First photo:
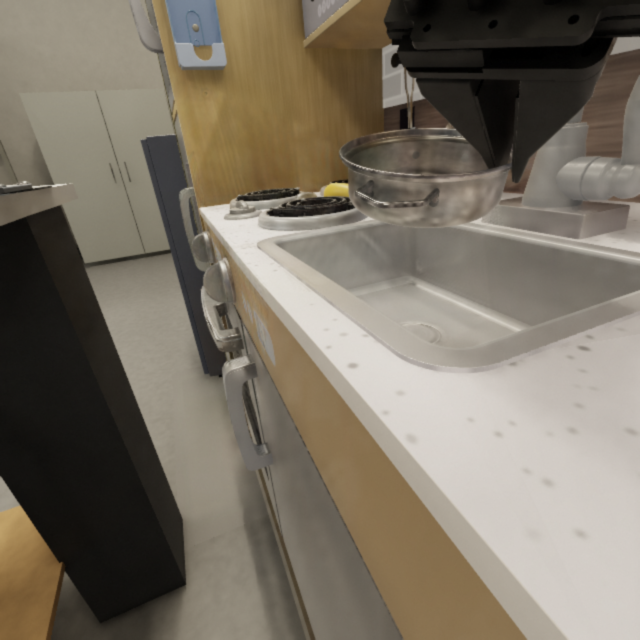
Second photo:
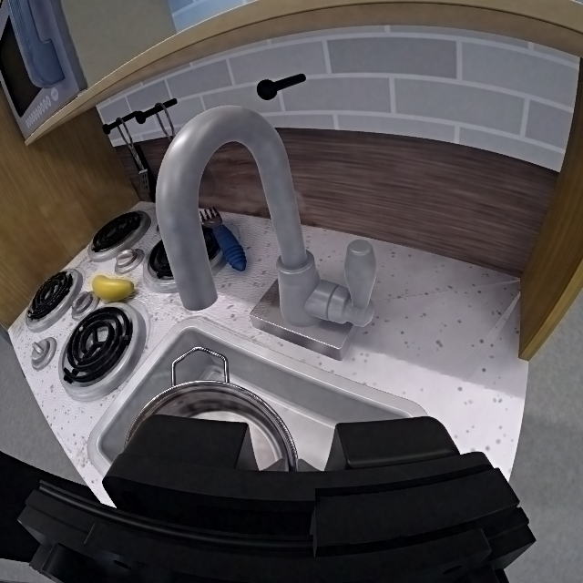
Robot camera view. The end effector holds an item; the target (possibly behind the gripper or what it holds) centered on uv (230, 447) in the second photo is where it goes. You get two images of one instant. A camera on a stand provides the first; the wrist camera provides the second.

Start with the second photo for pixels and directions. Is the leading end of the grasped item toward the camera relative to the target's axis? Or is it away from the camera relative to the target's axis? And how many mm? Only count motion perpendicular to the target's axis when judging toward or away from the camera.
toward, 15.7 mm
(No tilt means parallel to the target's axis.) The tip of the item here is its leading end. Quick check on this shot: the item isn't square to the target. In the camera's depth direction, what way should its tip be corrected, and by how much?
Toward the camera, 13°
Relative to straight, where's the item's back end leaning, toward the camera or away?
It's leaning toward the camera.
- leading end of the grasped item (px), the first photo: x=420, y=201
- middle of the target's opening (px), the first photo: x=421, y=250
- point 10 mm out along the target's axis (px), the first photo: x=422, y=236
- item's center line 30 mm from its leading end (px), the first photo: x=426, y=149
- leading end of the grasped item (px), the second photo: x=217, y=467
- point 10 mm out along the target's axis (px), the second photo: x=226, y=444
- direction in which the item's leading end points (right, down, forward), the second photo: [0.01, 0.55, 0.84]
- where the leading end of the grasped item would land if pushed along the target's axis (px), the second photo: x=237, y=475
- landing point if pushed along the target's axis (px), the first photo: x=418, y=260
